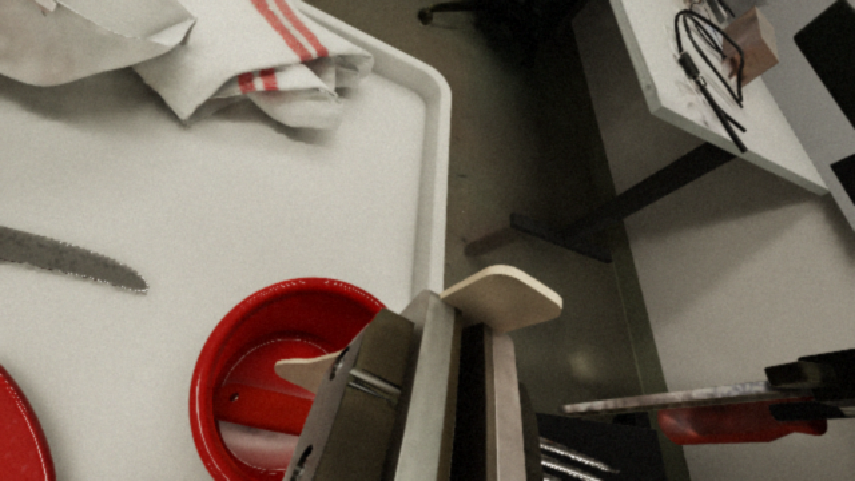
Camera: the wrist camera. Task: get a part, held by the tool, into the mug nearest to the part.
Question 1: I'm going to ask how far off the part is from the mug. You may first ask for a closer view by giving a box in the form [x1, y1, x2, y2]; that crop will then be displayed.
[80, 41, 520, 481]
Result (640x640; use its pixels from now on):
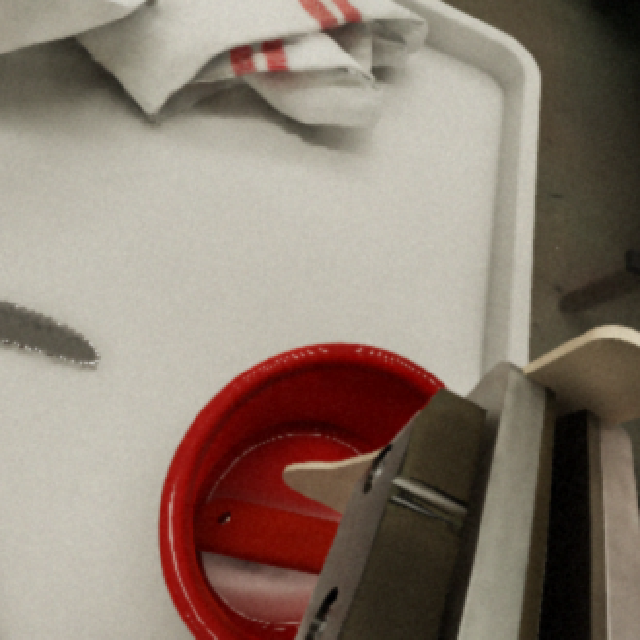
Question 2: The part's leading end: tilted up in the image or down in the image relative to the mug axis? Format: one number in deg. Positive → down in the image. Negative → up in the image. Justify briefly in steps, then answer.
Leading end at x=327, y=503
50 mm back along its center line: x=384, y=477
If it were straight, that would be at x=382, y=470
The difference has a component of 7.0 px down in the image
At about 5.14 px/mm, that's 7.0 / 5.14 = 1.4 mm
Its back end leans asin(1.4 / 50) = 2° that way, so its leading end points up in the image
Final answer: -2
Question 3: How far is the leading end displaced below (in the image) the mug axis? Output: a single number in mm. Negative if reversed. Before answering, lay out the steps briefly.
Leading end at x=327, y=503, mug at x=346, y=496
Gap along the axis ≈ 3.4 mm
Pushed straight in, it lands at x=324, y=505
Its miss has a component of 10.5 px down in the image
Scale that way ≈ 3.82 px/mm
Offset = 10.5 / 3.82 = 2.7 mm
Final answer: 2.7
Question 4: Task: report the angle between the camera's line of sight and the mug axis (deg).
15
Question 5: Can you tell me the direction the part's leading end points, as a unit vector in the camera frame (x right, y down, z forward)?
[-0.48, 0.40, 0.78]
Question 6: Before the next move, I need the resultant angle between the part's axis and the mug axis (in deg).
2
